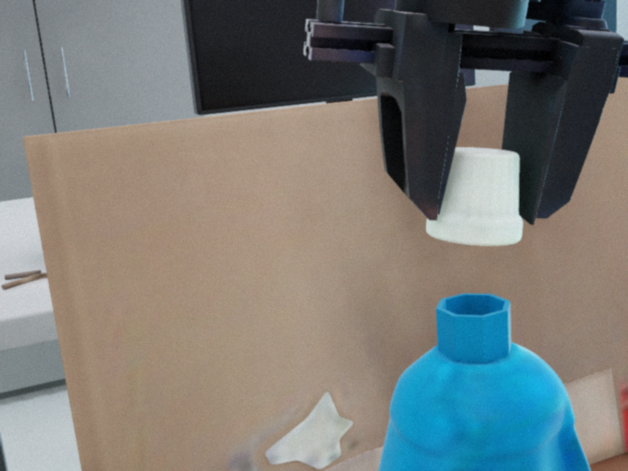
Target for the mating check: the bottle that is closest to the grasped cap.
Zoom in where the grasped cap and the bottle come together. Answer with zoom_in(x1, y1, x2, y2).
zoom_in(340, 150, 570, 380)
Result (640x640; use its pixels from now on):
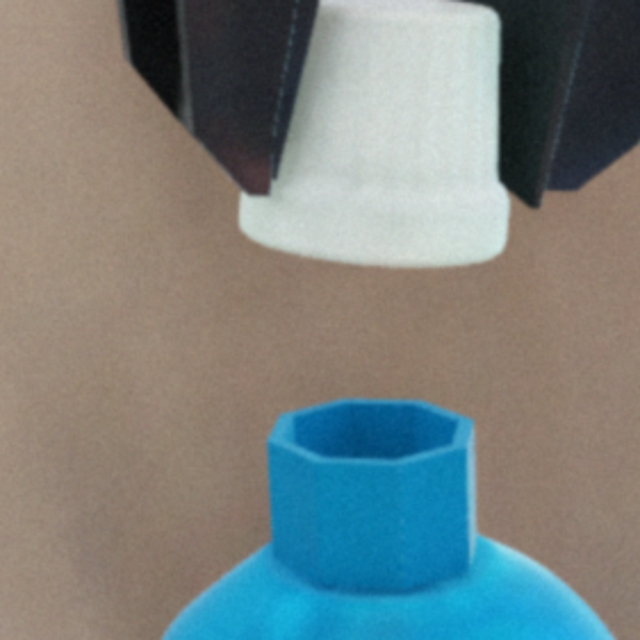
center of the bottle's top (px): [370, 430]
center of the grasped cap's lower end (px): [369, 241]
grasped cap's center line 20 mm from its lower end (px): [386, 41]
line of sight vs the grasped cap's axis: 79°
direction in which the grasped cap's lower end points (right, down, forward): [-0.04, 0.98, 0.21]
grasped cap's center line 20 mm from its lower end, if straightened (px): [362, 42]
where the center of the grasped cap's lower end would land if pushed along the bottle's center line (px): [375, 415]
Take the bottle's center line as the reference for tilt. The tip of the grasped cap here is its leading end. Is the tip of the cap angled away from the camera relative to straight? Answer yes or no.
no
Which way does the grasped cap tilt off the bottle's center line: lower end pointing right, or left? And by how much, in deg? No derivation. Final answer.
left, 7°
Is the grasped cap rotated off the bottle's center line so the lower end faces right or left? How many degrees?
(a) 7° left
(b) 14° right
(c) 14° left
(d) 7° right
a
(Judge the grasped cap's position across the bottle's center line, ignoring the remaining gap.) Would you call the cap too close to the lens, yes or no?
No
